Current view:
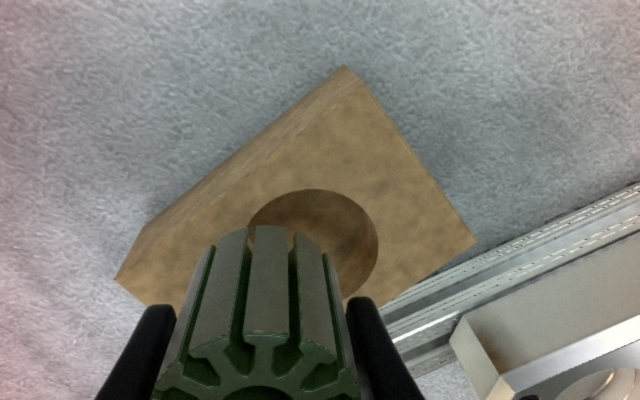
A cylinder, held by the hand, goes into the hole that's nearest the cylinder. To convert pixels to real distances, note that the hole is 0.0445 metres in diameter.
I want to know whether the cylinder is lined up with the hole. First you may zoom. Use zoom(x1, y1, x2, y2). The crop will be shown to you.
zoom(70, 40, 430, 400)
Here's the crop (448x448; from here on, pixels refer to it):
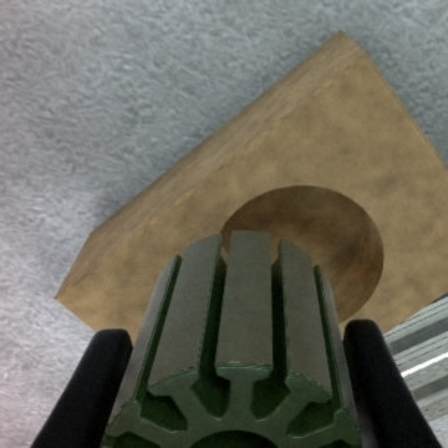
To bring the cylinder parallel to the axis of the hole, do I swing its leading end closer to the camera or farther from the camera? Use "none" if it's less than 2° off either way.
none
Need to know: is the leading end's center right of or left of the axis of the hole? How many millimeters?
Left, 14 mm
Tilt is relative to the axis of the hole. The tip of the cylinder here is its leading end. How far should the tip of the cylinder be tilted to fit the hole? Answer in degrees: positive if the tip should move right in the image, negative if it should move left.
-2°
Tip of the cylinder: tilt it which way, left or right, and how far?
2° to the left
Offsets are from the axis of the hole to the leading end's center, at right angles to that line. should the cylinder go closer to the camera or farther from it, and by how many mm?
farther from the camera, 2 mm
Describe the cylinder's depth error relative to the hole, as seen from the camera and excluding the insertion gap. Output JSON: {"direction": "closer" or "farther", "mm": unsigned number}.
{"direction": "closer", "mm": 2}
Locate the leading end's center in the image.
[243, 310]
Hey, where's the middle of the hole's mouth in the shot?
[299, 264]
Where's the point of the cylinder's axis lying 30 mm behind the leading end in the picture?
[237, 410]
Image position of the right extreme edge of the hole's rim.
[384, 257]
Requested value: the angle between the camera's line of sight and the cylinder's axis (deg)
34°
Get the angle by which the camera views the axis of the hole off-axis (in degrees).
31°
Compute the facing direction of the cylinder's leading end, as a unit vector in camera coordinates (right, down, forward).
[-0.07, -0.39, 0.92]
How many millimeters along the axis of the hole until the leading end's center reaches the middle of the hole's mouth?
21 mm
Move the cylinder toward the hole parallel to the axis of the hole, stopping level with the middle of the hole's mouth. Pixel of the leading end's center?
[244, 262]
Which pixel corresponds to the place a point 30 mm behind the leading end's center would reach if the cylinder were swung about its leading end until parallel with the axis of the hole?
[242, 413]
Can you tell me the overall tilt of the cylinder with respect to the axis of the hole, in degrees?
2°
